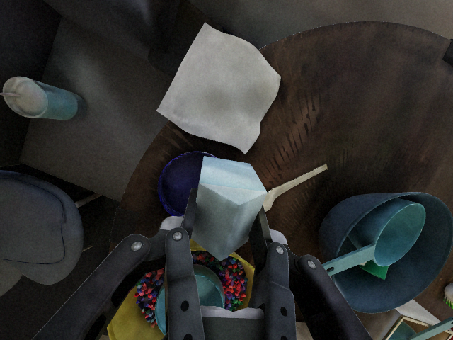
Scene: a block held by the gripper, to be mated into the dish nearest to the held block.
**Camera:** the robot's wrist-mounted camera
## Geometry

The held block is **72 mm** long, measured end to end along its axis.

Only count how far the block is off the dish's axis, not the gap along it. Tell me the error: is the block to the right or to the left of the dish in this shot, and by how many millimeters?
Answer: To the right, 30.1 millimeters

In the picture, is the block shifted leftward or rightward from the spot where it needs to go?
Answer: It's shifted rightward.

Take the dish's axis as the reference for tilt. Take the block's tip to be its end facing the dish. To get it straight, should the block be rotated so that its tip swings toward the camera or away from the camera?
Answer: Away from the camera

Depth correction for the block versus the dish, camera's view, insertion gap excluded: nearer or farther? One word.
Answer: farther

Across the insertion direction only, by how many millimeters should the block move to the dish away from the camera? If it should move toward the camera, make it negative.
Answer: +16.1 mm

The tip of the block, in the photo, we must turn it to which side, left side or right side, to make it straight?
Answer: left
